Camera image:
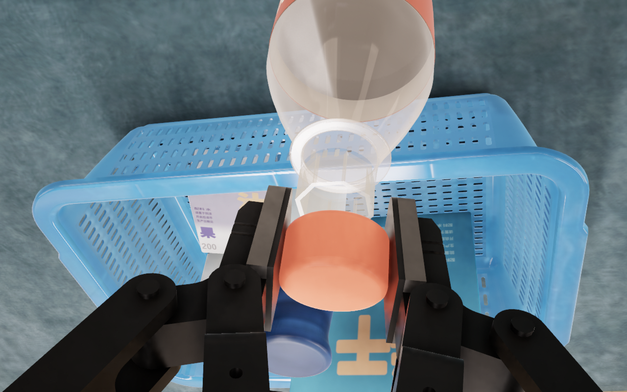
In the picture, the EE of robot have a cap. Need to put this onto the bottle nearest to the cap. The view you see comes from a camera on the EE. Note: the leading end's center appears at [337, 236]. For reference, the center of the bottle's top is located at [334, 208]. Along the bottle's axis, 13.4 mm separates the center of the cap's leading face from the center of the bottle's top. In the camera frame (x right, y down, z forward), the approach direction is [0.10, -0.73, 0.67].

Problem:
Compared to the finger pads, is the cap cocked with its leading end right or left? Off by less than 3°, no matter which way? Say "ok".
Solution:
ok

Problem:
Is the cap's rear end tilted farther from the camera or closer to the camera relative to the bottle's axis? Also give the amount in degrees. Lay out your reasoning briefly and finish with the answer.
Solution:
If it were straight, the cap would be seen about 51° from end-on
It's seen about 58° from end-on
Its rear end leans 58 - 51 = 7° farther from the camera, so its leading end points closer to the camera
Answer: 7° farther

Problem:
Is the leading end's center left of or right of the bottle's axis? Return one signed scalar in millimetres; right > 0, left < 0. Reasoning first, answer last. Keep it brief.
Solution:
Leading end at [337, 236], bottle at [334, 208]
Gap along the axis ≈ 13.4 mm
Pushed straight on, it lands at [340, 201]
Its miss has a component of 5.6 px right
Scale that way ≈ 3.36 px/mm
Offset = 5.6 / 3.36 = 1.7 mm
Answer: +1.7

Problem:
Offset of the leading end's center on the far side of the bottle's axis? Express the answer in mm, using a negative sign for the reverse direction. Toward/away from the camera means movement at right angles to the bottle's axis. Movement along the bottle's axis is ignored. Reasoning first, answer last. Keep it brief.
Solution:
Leading end at [337, 236], bottle at [334, 208]
Gap along the axis ≈ 13.4 mm
Pushed straight on, it lands at [340, 201]
Its miss has a component of 7.2 px closer to the camera
Scale that way ≈ 2.23 px/mm
Offset = 7.2 / 2.23 = 3.2 mm
Answer: -3.2

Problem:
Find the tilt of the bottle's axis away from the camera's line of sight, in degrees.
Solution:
49

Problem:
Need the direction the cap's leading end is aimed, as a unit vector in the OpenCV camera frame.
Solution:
[0.10, -0.81, 0.58]

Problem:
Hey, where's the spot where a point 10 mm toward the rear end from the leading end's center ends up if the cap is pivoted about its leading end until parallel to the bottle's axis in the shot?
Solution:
[335, 265]
